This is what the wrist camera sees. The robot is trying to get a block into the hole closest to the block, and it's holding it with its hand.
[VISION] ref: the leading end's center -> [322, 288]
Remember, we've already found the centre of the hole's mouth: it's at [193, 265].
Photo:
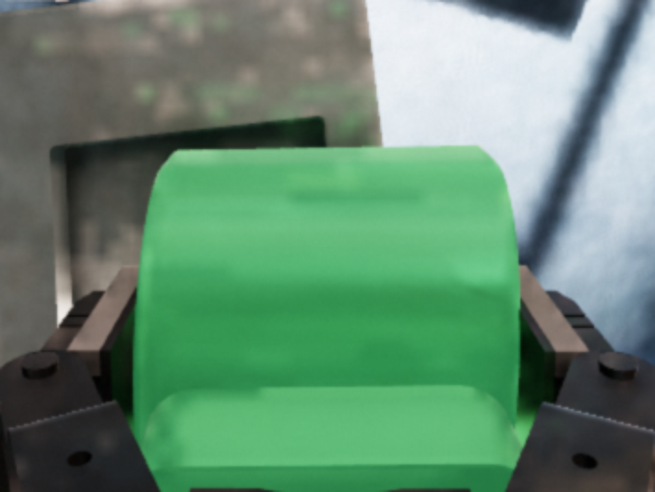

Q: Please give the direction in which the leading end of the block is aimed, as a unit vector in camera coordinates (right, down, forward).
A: [0.01, -0.11, 0.99]
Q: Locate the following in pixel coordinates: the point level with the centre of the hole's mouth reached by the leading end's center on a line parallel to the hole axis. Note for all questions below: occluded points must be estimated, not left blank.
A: [322, 273]
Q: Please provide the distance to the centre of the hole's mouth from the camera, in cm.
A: 18.4 cm
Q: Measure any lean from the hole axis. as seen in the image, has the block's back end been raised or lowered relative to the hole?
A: it's been lowered.
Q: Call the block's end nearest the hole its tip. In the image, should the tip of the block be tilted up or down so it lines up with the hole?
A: down
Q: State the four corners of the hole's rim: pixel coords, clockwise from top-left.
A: [37, 147], [323, 115], [354, 386], [63, 416]
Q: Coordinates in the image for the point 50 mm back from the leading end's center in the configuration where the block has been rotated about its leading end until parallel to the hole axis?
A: [321, 370]
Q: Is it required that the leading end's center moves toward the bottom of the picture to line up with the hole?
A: no
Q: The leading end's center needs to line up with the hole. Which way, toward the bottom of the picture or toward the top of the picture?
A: up
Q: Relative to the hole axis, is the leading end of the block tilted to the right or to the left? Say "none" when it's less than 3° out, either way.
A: none
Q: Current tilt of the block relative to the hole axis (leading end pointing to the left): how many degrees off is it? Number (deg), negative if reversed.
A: 1
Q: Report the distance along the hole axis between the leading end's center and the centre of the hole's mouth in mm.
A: 14.5 mm
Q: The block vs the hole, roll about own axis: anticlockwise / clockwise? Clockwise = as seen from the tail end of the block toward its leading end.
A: clockwise
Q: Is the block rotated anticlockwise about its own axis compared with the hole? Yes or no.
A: no
